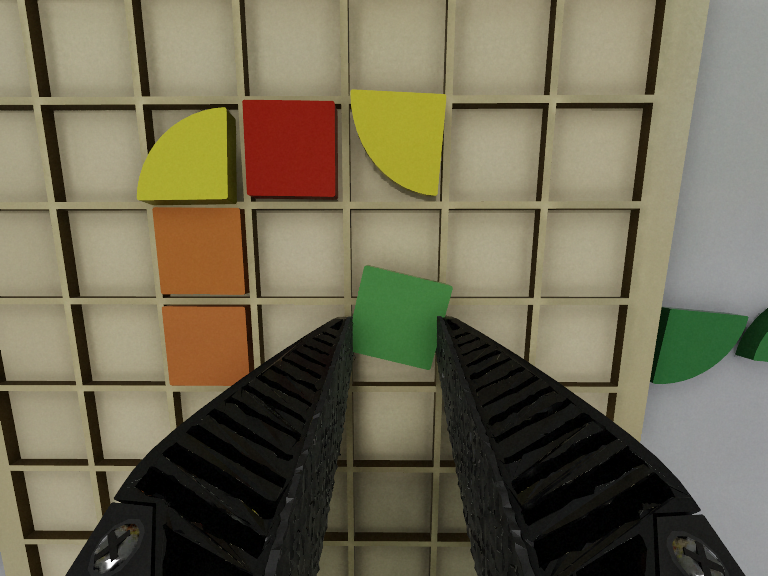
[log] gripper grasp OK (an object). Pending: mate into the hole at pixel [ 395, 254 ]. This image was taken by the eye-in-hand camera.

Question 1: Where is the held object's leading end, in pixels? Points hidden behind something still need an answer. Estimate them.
(397, 315)
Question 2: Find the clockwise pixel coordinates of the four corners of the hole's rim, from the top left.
(349, 208), (442, 208), (439, 298), (350, 298)
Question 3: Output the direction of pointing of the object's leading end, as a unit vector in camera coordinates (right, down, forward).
[0.03, -0.14, 0.99]
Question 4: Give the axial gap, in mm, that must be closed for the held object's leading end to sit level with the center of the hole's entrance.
Hard to tell when looking along the axis: roughly 0 to 11 mm. A side view would help.
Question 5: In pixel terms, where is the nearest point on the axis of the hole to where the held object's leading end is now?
(395, 254)
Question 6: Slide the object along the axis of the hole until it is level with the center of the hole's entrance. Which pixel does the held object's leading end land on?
(397, 313)
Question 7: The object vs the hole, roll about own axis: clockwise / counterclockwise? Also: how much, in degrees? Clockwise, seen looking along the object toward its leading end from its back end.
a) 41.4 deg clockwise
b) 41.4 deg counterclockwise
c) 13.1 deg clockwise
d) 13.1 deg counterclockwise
c
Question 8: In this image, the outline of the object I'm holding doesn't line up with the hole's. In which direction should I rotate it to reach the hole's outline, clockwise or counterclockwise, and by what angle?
Counterclockwise, 13.1°.
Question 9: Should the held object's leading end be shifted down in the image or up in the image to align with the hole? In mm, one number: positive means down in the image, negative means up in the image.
-18.9
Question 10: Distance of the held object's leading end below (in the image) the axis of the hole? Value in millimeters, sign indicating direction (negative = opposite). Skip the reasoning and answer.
18.9
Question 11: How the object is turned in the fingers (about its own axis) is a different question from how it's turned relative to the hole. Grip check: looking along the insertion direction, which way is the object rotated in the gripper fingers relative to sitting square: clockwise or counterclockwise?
Clockwise
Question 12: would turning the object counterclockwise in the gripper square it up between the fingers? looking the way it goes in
yes
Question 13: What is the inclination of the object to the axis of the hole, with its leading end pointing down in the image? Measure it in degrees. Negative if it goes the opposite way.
-0.4
